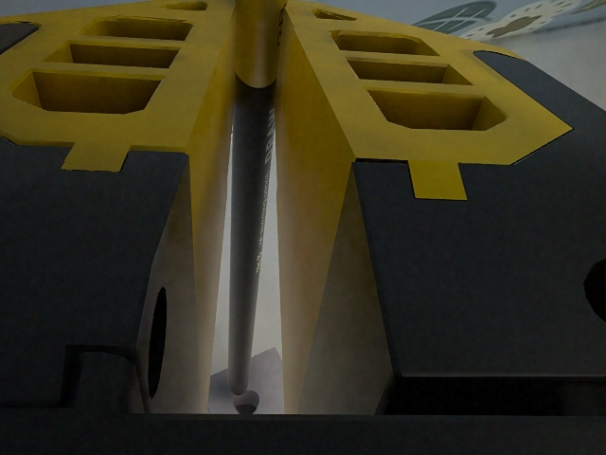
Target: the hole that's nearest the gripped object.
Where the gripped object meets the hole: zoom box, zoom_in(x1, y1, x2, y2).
zoom_in(190, 340, 290, 440)
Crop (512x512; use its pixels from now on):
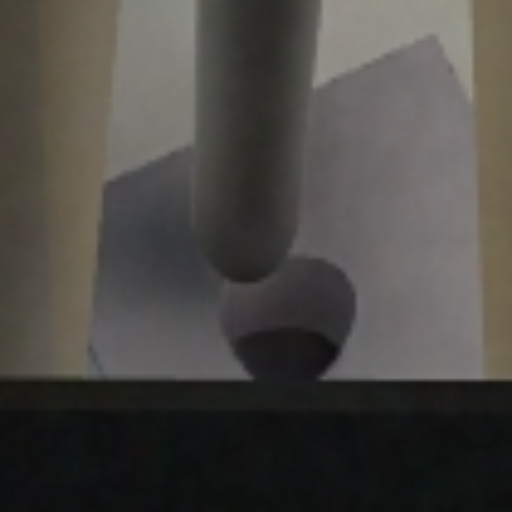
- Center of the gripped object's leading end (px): (246, 228)
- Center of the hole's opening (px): (287, 317)
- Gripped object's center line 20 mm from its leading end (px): (252, 123)
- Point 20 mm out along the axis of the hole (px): (294, 221)
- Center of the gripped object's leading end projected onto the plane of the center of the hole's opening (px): (245, 251)
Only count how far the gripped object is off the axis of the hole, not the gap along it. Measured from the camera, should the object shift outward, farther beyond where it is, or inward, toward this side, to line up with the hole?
Inward
